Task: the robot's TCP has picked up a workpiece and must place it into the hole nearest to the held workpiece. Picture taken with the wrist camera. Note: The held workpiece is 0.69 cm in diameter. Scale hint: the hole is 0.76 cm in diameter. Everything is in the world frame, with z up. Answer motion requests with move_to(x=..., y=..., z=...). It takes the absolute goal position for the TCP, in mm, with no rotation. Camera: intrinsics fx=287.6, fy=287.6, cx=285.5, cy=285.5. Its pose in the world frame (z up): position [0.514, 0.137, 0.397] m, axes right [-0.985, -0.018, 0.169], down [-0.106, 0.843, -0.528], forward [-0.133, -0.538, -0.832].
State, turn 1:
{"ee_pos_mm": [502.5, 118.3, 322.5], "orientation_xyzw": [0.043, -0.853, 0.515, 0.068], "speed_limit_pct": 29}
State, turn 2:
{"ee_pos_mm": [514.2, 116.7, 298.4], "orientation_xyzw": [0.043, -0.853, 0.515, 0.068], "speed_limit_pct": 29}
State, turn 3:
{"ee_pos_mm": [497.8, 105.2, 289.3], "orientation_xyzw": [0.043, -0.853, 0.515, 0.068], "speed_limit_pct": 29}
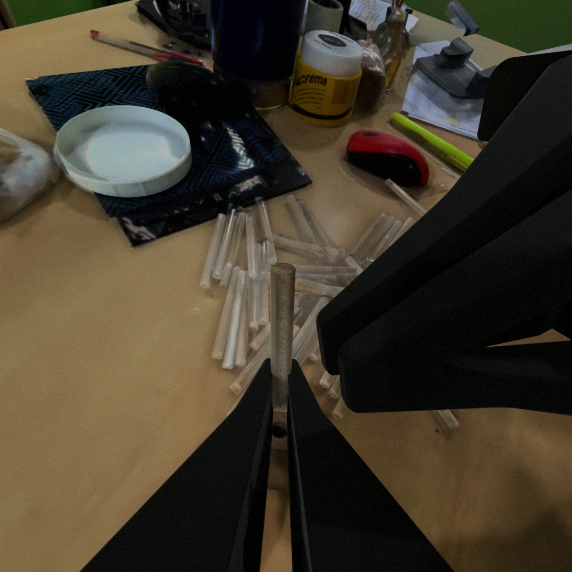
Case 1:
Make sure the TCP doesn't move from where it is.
move_to(x=497.8, y=105.2, z=289.3)
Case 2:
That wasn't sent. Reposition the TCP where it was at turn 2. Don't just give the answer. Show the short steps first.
Now at [497.8, 105.2, 289.3]
Move by [16.4, 11.5, 9.1]
x: 497.8 + 16.4 = 514.2
y: 105.2 + 11.5 = 116.7
z: 289.3 + 9.1 = 298.4
Answer: move_to(x=514.2, y=116.7, z=298.4)
